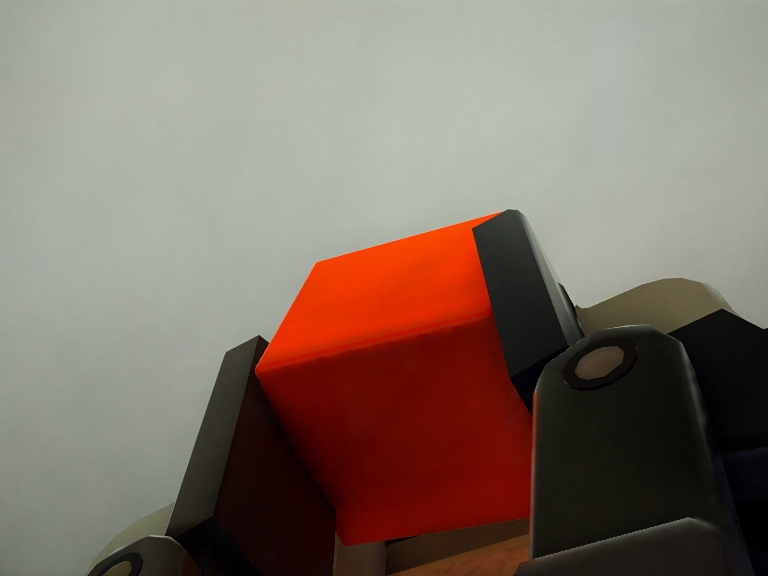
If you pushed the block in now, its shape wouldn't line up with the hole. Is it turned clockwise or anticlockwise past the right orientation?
It's turned clockwise past it.

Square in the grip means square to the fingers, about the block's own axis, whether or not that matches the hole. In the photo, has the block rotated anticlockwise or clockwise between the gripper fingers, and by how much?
It has rotated 10° clockwise between the fingers.

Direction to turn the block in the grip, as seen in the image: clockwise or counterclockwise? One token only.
counterclockwise

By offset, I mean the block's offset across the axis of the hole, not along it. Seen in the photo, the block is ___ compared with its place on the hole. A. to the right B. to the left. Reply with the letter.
A

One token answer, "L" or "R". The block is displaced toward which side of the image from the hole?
R

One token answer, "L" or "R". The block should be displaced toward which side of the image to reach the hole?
L

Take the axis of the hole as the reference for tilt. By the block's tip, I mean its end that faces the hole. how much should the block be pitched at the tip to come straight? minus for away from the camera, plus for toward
+5°
